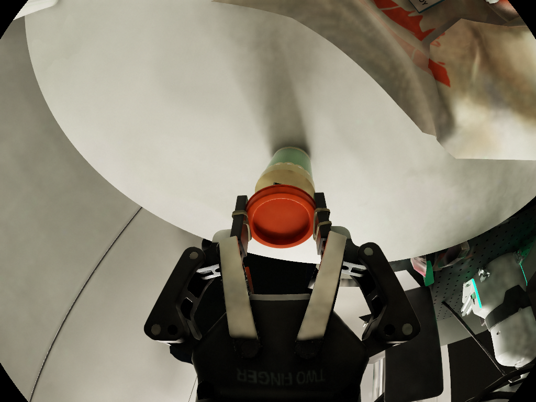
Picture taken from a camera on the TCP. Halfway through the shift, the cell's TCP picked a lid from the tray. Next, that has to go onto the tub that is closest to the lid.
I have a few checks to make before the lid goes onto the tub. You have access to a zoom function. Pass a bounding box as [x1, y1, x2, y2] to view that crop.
[210, 140, 350, 280]
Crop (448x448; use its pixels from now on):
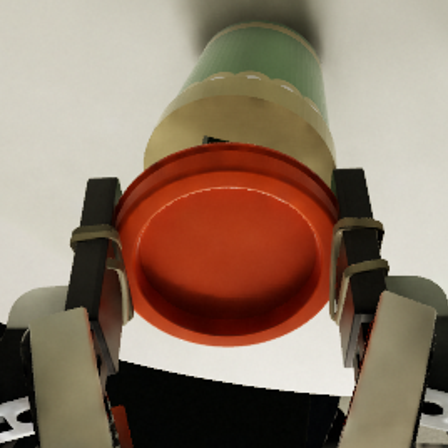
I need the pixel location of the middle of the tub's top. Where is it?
(238, 179)
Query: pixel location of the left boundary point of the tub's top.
(142, 159)
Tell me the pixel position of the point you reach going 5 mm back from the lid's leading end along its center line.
(227, 260)
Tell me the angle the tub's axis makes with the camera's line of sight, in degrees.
38.6°
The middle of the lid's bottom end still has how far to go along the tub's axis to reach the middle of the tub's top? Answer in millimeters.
19.8 mm
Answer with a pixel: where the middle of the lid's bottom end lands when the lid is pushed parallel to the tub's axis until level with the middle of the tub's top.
(239, 189)
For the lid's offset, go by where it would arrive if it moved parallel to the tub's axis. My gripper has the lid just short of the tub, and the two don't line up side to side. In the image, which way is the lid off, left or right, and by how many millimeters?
Right, 0.7 mm
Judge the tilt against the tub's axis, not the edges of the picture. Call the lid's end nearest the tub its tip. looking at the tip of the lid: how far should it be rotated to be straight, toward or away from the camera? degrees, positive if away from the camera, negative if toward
-7.4°
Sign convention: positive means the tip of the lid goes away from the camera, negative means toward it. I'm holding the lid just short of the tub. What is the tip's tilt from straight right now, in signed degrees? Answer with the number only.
7.4
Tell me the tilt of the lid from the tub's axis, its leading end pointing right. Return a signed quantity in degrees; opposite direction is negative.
-7.7
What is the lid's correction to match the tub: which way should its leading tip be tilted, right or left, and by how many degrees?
Right, 7.7 degrees
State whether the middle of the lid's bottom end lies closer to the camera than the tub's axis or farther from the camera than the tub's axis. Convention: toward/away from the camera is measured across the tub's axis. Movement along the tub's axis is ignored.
farther
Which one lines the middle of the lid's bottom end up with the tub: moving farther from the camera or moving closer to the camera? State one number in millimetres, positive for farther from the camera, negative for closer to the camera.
-3.0
